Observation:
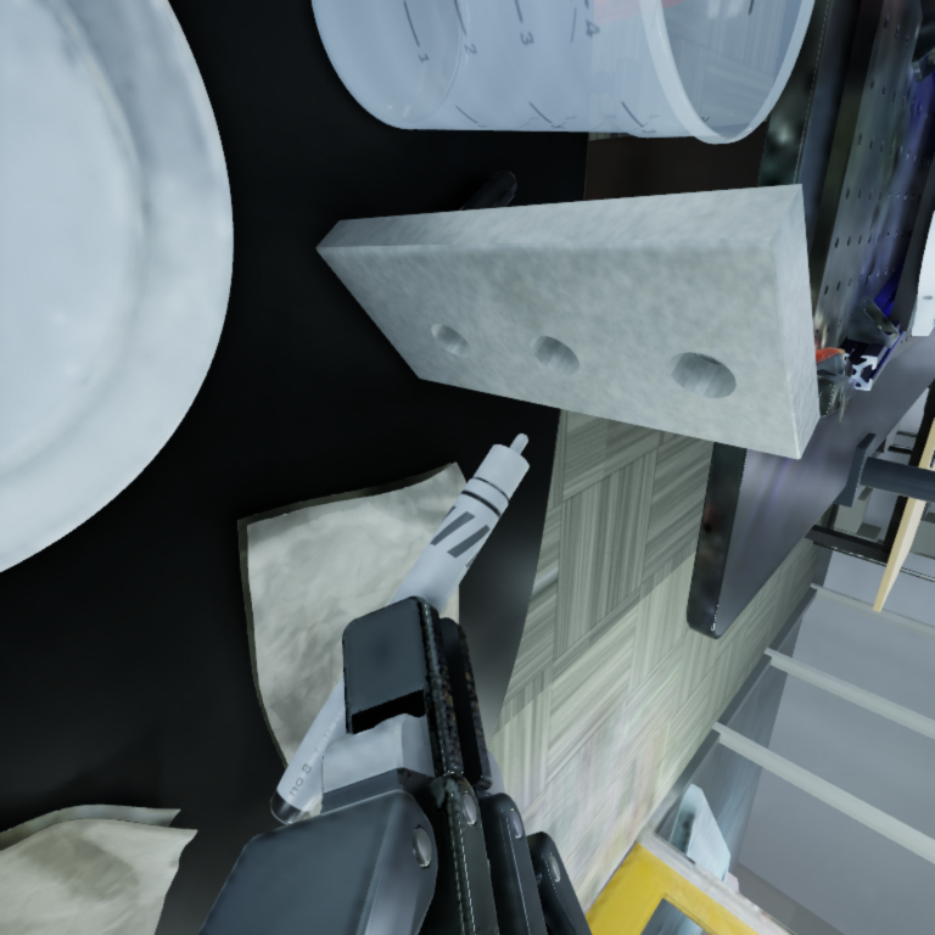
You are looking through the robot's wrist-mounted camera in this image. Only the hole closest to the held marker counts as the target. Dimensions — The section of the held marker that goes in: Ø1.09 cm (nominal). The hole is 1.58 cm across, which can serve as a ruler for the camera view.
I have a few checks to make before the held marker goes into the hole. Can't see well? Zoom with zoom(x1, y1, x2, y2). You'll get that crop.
zoom(400, 310, 680, 590)
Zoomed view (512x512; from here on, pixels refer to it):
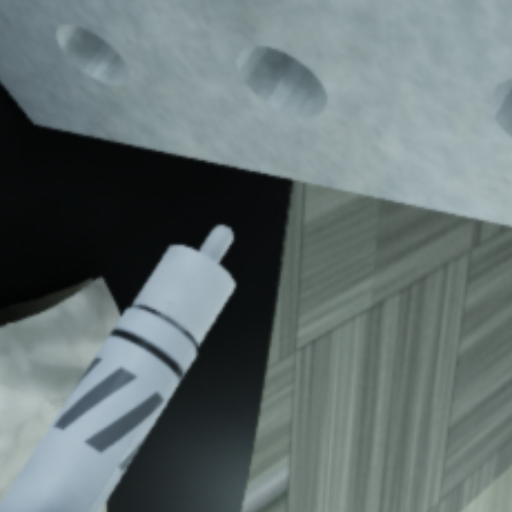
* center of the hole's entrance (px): (281, 82)
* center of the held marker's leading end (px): (227, 227)
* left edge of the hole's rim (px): (237, 54)
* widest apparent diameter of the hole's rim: 102 px
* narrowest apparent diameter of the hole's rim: 52 px
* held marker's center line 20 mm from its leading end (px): (155, 340)
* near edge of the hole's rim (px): (295, 58)
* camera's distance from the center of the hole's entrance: 16.8 cm
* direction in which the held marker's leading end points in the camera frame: [0.53, -0.80, 0.27]

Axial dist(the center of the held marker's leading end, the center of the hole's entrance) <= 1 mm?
no
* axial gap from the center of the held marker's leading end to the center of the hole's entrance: 26 mm
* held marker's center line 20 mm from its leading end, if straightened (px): (155, 339)
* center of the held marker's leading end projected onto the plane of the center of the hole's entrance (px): (314, 93)

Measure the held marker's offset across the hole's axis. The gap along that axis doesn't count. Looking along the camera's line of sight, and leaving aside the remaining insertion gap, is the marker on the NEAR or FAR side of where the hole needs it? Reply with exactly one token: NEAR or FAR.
NEAR

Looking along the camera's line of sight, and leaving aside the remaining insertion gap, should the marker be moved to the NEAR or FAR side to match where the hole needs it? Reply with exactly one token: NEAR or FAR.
FAR

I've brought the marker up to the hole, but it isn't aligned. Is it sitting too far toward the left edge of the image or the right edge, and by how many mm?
The right edge, 5 mm

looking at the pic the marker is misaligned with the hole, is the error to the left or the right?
to the right
